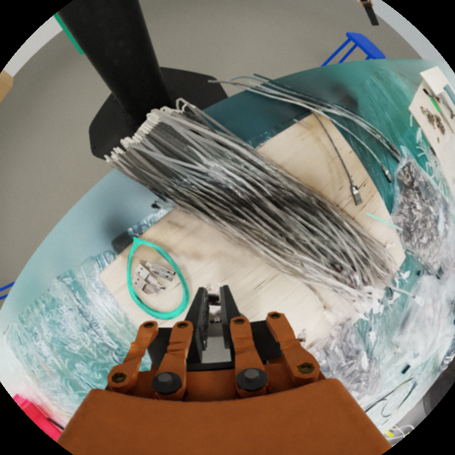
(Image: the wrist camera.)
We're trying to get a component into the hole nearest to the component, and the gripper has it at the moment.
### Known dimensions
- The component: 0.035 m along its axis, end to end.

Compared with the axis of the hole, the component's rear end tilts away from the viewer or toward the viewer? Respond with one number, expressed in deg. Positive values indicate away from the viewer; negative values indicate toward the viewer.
14
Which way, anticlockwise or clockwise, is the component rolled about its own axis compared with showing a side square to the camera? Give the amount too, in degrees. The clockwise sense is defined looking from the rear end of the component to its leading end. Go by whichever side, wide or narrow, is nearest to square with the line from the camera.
Hard to tell from this view: probably between 12 deg clockwise and 23 deg anticlockwise. I'd look again from closer, or from another side.
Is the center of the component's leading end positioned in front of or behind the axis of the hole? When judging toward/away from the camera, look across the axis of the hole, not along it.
in front
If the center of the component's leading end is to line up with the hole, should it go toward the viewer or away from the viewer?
away
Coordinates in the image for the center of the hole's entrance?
(216, 321)
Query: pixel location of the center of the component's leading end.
(217, 321)
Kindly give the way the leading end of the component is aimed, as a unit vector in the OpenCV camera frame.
[0.11, 0.96, -0.26]
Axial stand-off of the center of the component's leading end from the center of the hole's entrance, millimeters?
1.9 mm
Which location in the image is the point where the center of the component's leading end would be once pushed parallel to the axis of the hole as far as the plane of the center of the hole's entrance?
(217, 323)
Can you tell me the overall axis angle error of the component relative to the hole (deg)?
14
